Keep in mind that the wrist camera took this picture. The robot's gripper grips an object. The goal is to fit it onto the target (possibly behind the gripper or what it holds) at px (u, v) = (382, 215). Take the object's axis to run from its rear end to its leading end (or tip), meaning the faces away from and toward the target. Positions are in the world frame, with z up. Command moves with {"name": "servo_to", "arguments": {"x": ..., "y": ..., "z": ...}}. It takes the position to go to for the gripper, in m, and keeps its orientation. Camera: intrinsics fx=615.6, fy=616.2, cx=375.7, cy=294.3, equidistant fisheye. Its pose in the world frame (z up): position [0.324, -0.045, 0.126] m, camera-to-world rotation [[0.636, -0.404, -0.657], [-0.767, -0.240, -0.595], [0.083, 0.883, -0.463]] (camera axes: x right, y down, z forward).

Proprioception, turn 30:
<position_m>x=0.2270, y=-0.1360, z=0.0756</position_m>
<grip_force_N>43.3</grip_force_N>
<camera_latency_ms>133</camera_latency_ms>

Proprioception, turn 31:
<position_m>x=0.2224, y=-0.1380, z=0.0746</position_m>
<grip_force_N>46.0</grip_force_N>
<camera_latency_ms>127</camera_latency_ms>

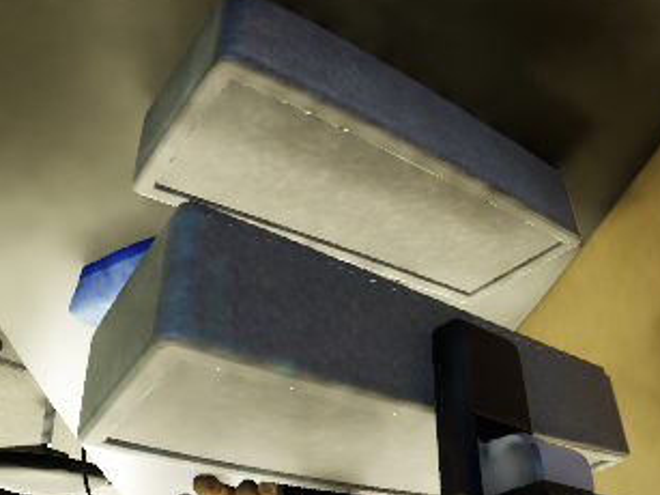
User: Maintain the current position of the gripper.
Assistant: {"name": "servo_to", "arguments": {"x": 0.2224, "y": -0.1380, "z": 0.0746}}
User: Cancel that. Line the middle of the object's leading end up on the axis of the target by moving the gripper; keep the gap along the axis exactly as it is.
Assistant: {"name": "servo_to", "arguments": {"x": 0.2247, "y": -0.1407, "z": 0.0746}}
